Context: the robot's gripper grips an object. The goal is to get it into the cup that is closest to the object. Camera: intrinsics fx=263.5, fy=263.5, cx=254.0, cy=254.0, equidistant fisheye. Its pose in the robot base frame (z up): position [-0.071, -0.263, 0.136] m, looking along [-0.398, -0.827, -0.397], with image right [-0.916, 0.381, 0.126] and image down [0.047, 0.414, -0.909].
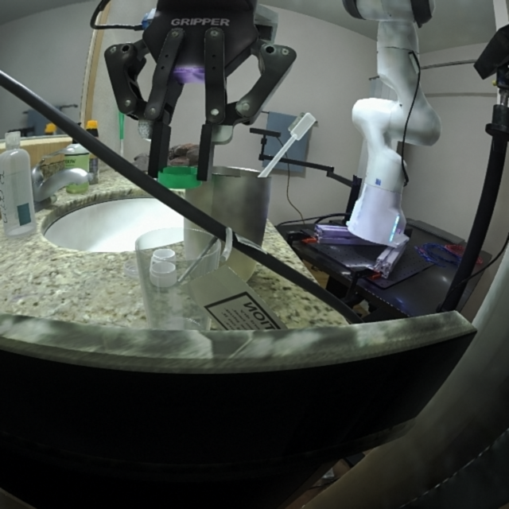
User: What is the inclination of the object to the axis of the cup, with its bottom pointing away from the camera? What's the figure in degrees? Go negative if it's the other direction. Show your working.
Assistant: If it were straight, the object would be seen about 81° from end-on
It's seen about 76° from end-on
Its top leans 81 - 76 = 5° nearer to the camera, so its bottom points further from the camera
Answer: +5

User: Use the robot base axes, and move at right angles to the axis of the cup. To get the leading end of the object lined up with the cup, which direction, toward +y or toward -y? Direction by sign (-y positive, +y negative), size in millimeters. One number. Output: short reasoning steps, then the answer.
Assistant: Move to the right ≈ 0.3 mm, along [-0.99, 0.13, 0.00]
Move further from the camera ≈ -31.0 mm, along [-0.13, -0.99, 0.00]
y: 0.3 × 0.13 + -31.0 × -0.99 = 30.7 mm
Answer: -30.7

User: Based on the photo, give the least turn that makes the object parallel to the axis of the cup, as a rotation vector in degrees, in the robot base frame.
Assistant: [5, -3, 0]

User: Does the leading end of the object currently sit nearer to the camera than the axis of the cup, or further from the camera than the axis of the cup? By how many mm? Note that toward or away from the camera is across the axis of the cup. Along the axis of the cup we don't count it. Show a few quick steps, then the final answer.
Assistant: Bottom at [179, 183], cup at [178, 241]
Gap along the axis ≈ 30.0 mm
Pushed straight in, it lands at [178, 225]
Its miss has a component of 16.1 px further from the camera
Scale that way ≈ 0.52 px/mm
Offset = 16.1 / 0.52 = 31.0 mm
Answer: further, 31.0 mm

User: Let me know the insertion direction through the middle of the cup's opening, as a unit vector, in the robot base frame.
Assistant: [0.00, 0.00, -1.00]

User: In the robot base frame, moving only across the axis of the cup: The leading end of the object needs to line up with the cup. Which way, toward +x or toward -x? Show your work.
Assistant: Move to the right ≈ 0.3 mm, along [-0.99, 0.13, 0.00]
Move further from the camera ≈ -31.0 mm, along [-0.13, -0.99, 0.00]
x: 0.3 × -0.99 + -31.0 × -0.13 = 3.7 mm
Answer: +x

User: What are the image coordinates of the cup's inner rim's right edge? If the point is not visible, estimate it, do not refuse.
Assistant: [218, 242]

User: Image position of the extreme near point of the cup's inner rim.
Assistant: [177, 259]

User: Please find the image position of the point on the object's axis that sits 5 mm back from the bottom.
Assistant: [180, 176]

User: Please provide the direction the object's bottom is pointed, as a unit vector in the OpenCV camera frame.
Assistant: [-0.12, 0.87, 0.48]

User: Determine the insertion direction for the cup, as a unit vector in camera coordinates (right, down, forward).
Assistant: [-0.13, 0.91, 0.40]

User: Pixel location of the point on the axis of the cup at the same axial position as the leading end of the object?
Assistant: [179, 192]

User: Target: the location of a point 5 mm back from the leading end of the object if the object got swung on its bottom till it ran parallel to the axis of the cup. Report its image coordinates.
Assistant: [180, 176]
